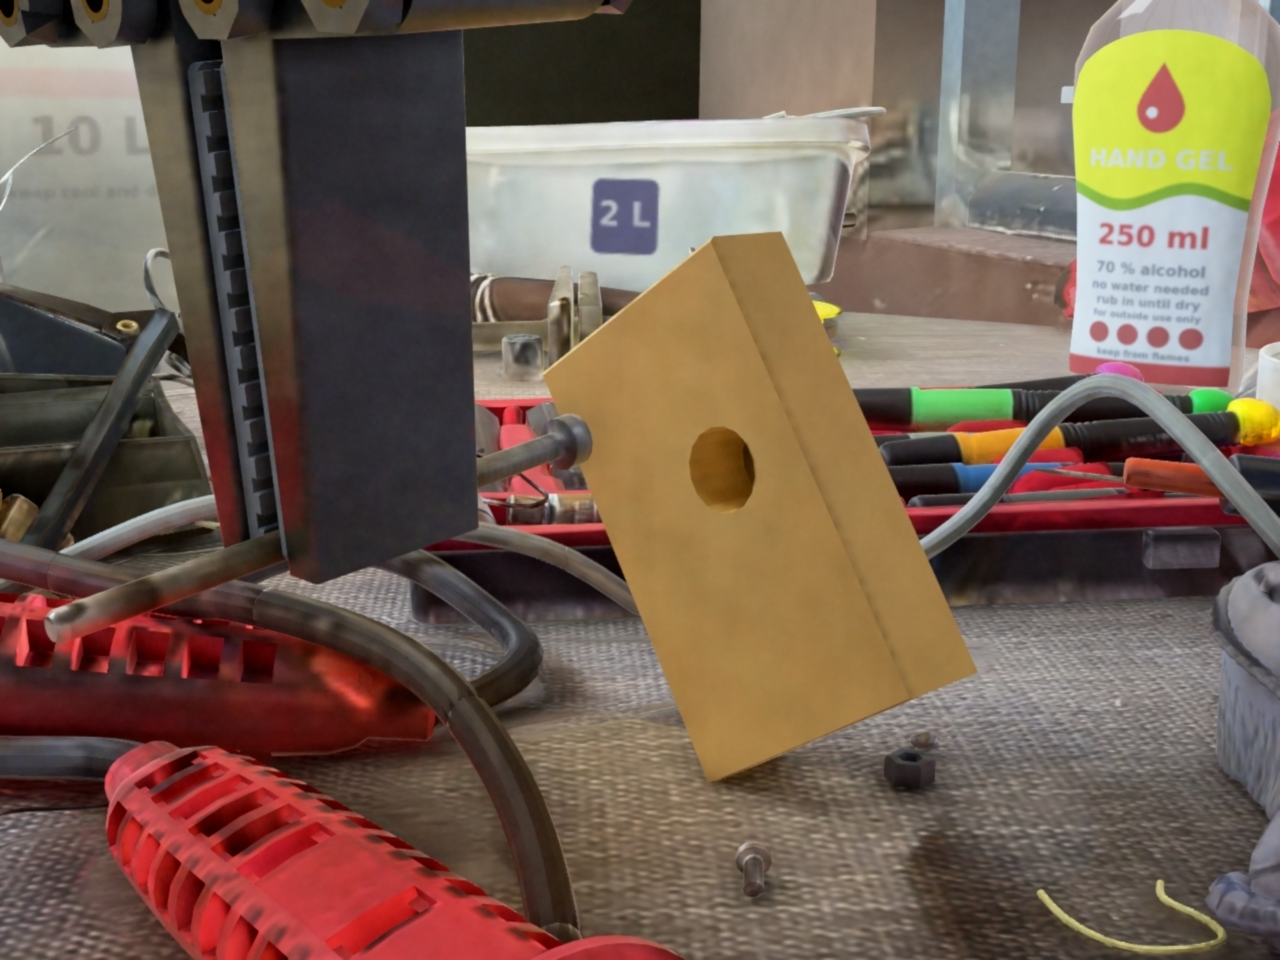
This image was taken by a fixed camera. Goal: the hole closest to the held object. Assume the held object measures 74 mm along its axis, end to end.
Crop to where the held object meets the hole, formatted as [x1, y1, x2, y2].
[430, 210, 800, 580]
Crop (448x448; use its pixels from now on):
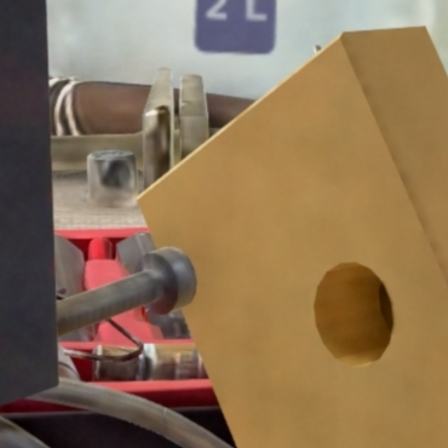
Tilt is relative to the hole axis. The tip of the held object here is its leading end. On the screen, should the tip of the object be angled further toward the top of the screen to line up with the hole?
No
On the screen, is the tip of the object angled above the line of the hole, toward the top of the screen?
Yes
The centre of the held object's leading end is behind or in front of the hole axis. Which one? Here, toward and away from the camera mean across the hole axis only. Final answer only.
In front
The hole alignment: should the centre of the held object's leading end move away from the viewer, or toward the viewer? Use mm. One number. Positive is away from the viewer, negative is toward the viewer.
+2.2
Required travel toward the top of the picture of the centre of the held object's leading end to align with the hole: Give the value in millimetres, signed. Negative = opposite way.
-8.1
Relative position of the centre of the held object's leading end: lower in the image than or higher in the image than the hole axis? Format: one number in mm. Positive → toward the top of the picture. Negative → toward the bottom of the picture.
+8.1
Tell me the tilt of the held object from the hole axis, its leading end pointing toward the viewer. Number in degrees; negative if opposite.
+1
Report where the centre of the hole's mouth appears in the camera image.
(352, 313)
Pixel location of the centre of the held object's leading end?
(180, 274)
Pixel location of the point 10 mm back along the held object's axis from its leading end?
(111, 299)
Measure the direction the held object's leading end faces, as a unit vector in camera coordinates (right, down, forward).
[0.70, -0.28, 0.66]
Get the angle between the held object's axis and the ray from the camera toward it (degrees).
50
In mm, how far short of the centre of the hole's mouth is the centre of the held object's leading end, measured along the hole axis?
27.1 mm
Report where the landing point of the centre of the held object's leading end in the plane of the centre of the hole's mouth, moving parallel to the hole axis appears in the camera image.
(352, 243)
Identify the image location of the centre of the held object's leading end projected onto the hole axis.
(182, 351)
